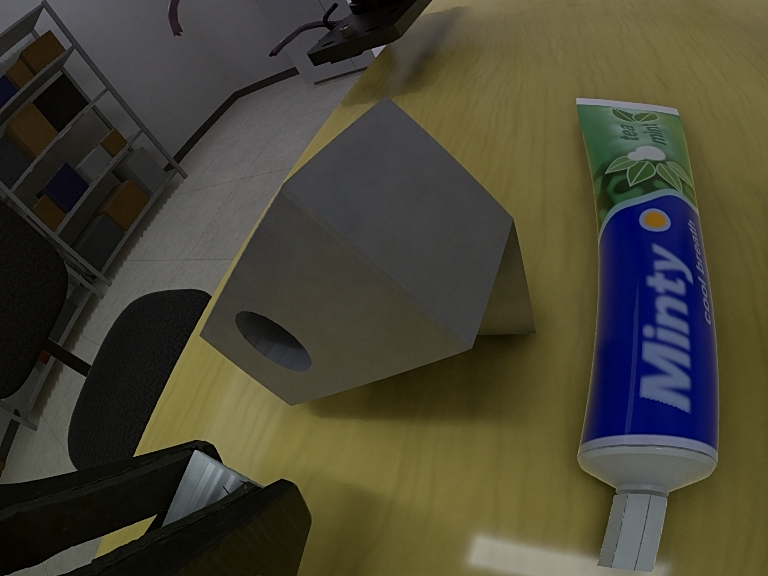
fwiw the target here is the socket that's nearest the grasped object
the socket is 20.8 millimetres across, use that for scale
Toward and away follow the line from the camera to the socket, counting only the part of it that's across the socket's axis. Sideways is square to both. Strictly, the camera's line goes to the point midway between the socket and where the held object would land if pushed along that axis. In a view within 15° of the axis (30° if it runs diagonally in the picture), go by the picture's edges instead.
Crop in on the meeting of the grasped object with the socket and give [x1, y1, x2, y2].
[80, 240, 410, 570]
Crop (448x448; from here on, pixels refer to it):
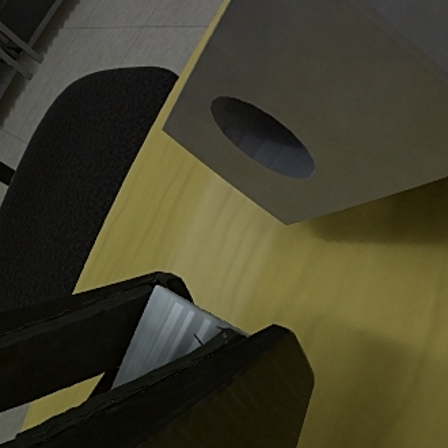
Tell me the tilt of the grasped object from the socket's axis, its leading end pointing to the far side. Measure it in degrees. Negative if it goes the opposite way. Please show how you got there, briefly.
If it were straight, the grasped object would be seen about 87° from end-on
It's seen about 90° from end-on
Its back end leans 90 - 87 = 3° to the far side, so its leading end points to the near side
So: -3
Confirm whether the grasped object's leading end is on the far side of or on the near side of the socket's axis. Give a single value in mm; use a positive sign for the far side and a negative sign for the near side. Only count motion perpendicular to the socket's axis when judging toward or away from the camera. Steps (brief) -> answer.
Leading end at (214, 315), socket at (261, 139)
Gap along the axis ≈ 28.9 mm
Pushed straight in, it lands at (317, 151)
Its miss has a component of 22.6 px to the near side
Scale that way ≈ 2.43 px/mm
Offset = 22.6 / 2.43 = 9.3 mm
So: -9.3
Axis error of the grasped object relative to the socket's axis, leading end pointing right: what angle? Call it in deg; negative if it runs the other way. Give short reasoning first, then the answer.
Leading end at (214, 315)
10 mm back along its center line: (182, 379)
If it were straight, that would be at (177, 377)
The difference has a component of 5.5 px right
At about 7.79 px/mm, that's 5.5 / 7.79 = 0.7 mm
Its back end leans asin(0.7 / 10) = 4° that way, so its leading end points left
So: -4
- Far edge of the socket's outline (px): (251, 158)
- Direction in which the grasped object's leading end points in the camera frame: [0.37, -0.75, 0.55]
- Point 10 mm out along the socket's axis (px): (228, 187)
